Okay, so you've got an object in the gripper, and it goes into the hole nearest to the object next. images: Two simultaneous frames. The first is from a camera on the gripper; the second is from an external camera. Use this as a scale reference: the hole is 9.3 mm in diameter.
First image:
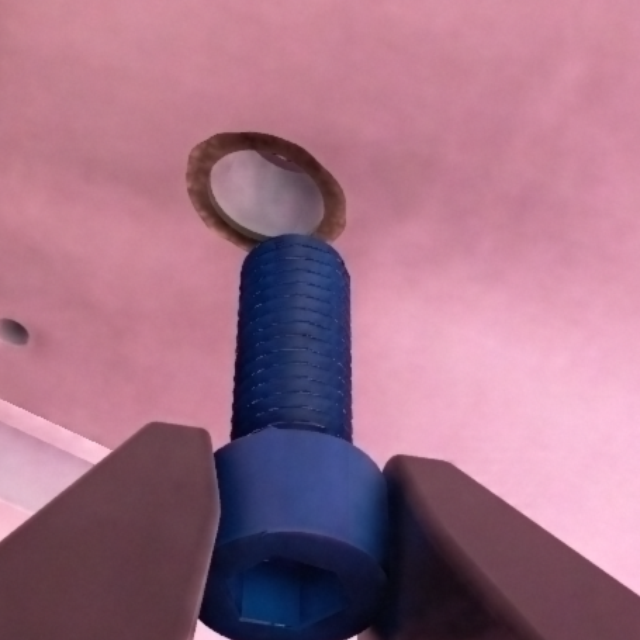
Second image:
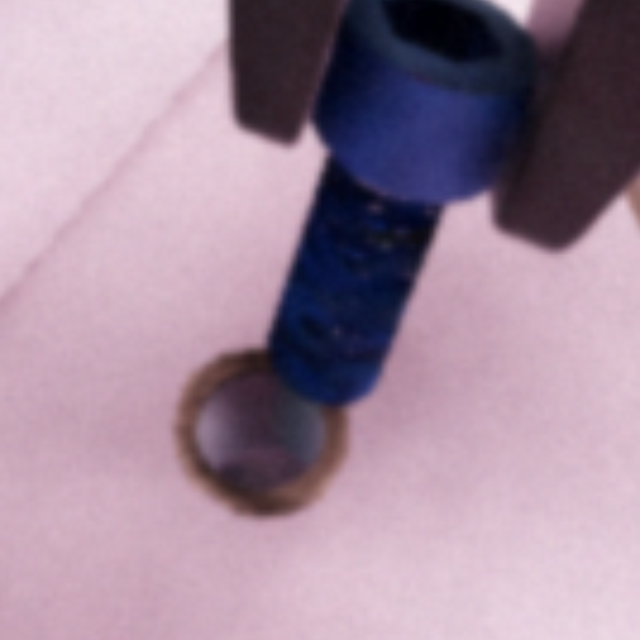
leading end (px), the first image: (295, 274)
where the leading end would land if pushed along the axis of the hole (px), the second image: (321, 431)
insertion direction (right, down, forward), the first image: [0.24, -0.67, 0.70]
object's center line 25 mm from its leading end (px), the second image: (426, 65)
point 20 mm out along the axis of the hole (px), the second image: (254, 210)
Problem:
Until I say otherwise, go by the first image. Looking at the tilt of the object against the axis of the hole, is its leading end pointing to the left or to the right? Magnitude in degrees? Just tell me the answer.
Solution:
left, 14°
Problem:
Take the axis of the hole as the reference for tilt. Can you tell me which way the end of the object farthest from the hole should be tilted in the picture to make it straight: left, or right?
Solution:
Left
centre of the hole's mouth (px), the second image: (260, 425)
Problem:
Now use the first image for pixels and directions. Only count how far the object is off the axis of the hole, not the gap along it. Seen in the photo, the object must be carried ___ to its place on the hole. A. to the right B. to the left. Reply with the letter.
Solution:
B
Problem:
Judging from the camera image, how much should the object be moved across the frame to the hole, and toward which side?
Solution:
4 mm toward the left
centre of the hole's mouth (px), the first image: (265, 197)
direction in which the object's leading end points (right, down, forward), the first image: [-0.02, -0.69, 0.73]
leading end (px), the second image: (321, 357)
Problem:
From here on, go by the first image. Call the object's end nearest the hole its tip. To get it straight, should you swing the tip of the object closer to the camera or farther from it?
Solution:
closer
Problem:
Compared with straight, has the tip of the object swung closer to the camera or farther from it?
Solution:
farther
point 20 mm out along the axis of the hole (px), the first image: (182, 386)
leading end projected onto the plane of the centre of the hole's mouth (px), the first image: (320, 209)
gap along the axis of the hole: 7 mm
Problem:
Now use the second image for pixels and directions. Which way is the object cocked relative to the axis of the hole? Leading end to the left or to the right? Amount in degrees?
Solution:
left, 15°
